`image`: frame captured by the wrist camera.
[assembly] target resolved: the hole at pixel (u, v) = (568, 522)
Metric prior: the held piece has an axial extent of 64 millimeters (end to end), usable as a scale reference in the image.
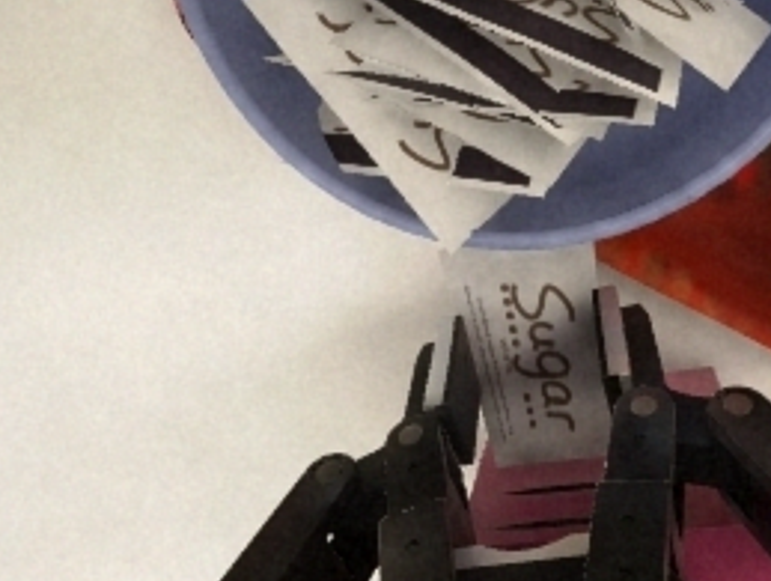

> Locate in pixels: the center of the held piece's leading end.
(554, 461)

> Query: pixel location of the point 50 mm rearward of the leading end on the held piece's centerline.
(522, 286)

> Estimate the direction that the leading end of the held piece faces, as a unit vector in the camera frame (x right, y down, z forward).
[0.18, 0.98, 0.11]

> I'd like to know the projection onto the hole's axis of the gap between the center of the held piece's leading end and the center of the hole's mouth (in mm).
3.0 mm

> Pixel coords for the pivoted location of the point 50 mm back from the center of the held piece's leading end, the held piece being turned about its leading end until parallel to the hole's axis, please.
(519, 292)

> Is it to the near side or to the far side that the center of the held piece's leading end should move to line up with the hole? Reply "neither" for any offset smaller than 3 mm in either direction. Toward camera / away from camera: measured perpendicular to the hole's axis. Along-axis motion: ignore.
Near side

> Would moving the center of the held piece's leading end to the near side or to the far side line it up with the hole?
Near side

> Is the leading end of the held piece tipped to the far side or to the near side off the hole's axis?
Near side

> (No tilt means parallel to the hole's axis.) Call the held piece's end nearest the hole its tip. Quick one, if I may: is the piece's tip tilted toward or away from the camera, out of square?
Toward
